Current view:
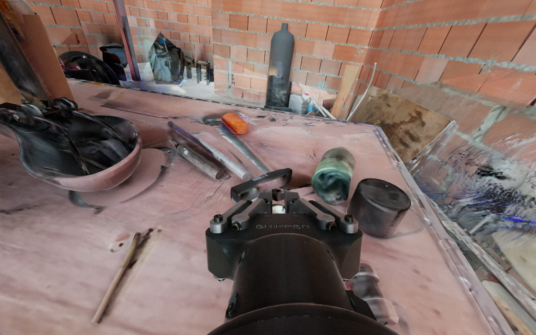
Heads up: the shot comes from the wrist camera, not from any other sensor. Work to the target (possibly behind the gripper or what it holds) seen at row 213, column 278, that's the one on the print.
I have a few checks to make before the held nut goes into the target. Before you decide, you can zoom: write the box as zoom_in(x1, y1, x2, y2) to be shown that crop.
zoom_in(230, 170, 330, 270)
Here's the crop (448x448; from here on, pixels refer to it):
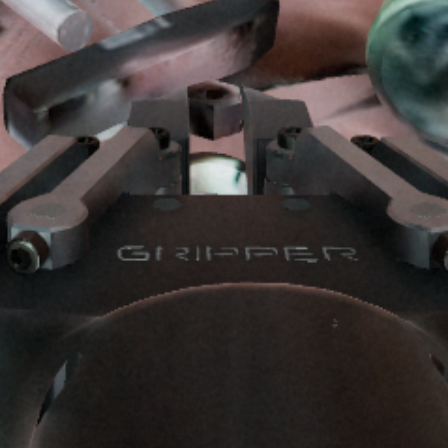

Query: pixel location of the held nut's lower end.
[212, 126]

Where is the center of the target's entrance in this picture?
[215, 196]

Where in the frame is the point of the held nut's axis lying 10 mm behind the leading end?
[212, 92]

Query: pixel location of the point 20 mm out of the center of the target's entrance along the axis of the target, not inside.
[225, 143]

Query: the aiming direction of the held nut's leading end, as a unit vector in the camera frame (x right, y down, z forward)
[0.01, 0.93, 0.36]

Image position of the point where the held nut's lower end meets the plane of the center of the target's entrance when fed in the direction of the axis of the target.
[198, 205]

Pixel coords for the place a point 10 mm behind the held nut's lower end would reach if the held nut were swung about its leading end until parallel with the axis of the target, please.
[218, 97]

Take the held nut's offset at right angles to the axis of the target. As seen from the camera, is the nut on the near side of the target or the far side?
near

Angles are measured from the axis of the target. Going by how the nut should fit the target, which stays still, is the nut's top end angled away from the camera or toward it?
The top end is angled 11 degrees away from the camera.

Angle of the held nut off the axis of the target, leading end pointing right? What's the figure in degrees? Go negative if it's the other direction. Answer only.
9

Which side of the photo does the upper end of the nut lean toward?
The left.
